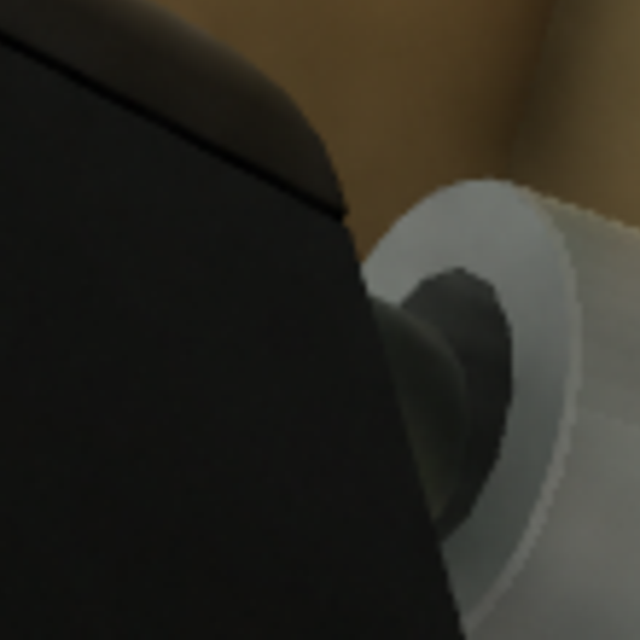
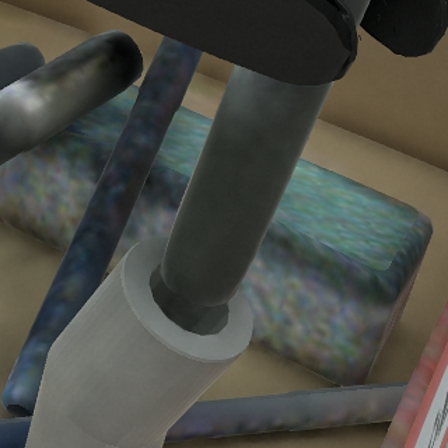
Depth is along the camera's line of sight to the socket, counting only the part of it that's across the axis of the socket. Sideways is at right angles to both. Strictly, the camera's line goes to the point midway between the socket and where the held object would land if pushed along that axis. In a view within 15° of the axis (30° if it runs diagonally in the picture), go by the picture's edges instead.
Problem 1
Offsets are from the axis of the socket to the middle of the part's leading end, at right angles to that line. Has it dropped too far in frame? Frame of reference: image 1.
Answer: Yes

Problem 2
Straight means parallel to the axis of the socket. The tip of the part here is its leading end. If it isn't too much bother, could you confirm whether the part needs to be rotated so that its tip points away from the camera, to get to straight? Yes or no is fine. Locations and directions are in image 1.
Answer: No

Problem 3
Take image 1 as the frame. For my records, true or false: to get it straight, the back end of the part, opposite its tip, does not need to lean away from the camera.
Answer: False

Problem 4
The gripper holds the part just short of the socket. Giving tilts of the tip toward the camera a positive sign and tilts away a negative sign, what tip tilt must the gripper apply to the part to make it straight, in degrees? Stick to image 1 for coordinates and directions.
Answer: +15°
